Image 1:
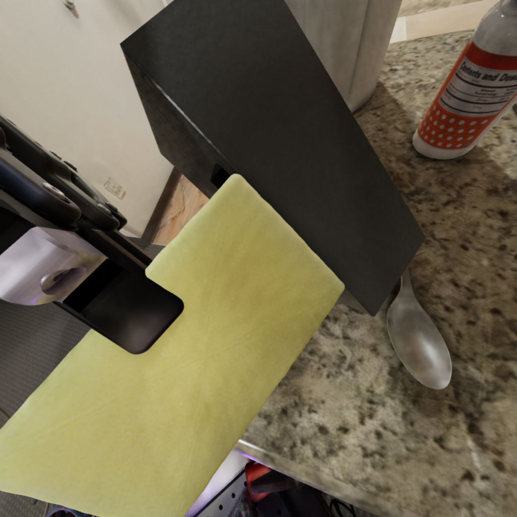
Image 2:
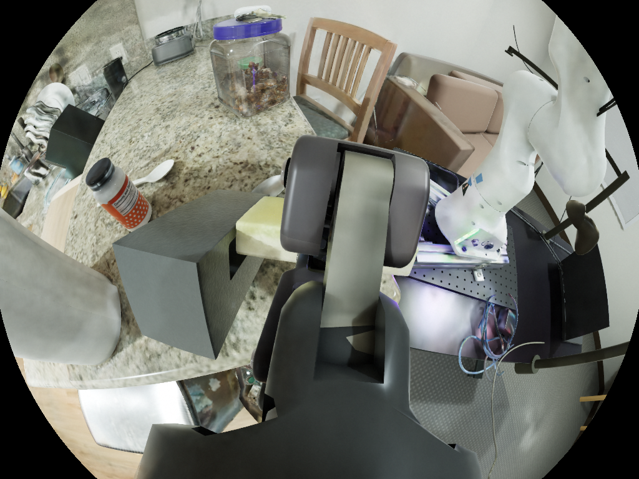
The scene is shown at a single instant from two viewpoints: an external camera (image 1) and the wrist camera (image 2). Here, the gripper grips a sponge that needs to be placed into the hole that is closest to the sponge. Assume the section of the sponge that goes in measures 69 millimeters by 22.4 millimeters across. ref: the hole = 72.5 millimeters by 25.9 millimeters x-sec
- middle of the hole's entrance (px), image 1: (267, 227)
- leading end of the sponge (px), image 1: (288, 235)
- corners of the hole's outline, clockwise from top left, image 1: (216, 160), (325, 274), (297, 266), (209, 180)
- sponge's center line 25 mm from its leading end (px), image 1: (254, 278)
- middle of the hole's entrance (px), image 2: (246, 240)
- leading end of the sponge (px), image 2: (250, 220)
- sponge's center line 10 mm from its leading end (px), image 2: (263, 221)
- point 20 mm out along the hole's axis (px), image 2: (272, 244)
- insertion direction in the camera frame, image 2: [-0.99, -0.14, -0.04]
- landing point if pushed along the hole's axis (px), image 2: (250, 219)
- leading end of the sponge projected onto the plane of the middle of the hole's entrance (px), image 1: (289, 235)
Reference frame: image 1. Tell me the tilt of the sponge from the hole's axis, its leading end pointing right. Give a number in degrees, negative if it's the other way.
0
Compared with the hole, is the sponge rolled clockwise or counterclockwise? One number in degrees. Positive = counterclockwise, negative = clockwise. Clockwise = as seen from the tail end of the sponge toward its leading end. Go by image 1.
2
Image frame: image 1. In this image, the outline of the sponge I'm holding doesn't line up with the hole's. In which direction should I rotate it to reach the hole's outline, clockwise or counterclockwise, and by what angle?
Clockwise, 2°.
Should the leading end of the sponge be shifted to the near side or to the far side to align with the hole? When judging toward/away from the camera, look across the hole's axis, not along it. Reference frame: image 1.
far side
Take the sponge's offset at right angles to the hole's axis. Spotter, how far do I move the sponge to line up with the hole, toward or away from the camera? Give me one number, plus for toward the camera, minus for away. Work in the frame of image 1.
-11 mm
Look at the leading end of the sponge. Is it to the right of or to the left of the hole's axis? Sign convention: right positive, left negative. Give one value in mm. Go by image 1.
11
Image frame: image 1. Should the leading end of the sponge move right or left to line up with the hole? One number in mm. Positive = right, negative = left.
-11
